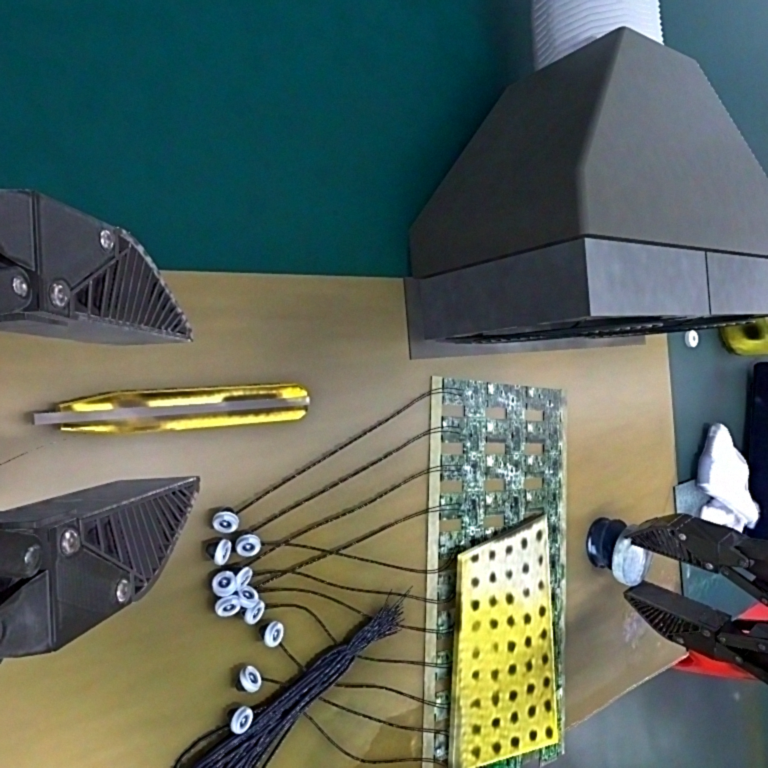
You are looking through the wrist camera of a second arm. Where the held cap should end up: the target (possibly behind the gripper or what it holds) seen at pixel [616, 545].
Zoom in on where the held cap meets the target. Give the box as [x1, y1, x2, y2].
[540, 470, 670, 600]
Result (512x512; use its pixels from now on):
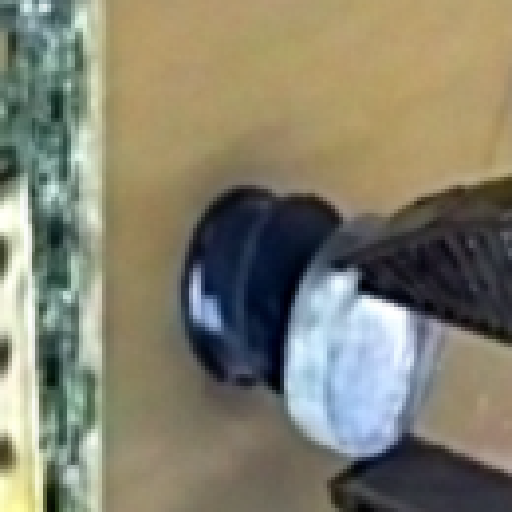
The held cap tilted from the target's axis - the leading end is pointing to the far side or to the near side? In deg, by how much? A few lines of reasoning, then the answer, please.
Leading end at (348, 327)
10 mm back along its center line: (395, 343)
If it were straight, that would be at (395, 335)
The difference has a component of 2.0 px to the far side
At about 2.79 px/mm, that's 2.0 / 2.79 = 0.7 mm
Its back end leans asin(0.7 / 10) = 4° that way, so its leading end points to the near side
Answer: Near side, 4°
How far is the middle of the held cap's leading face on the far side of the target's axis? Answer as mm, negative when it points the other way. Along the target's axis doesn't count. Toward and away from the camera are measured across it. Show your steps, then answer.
Leading end at (348, 327), target at (303, 295)
Gap along the axis ≈ 9.1 mm
Pushed straight on, it lands at (306, 319)
Its miss has a component of 6.2 px to the far side
Scale that way ≈ 2.82 px/mm
Offset = 6.2 / 2.82 = 2.2 mm
Answer: 2.2
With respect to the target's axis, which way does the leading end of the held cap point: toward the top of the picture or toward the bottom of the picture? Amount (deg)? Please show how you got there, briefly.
Leading end at (348, 327)
10 mm back along its center line: (395, 343)
If it were straight, that would be at (395, 335)
The difference has a component of 7.7 px toward the bottom of the picture
At about 5.23 px/mm, that's 7.7 / 5.23 = 1.5 mm
Its back end leans asin(1.5 / 10) = 9° that way, so its leading end points toward the top of the picture
Answer: Up, 9°
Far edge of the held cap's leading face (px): (402, 335)
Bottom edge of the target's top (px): (292, 399)
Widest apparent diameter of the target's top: 206 px
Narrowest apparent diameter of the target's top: 113 px
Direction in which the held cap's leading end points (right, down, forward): [-0.63, -0.12, 0.76]
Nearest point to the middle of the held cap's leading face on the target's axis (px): (344, 303)
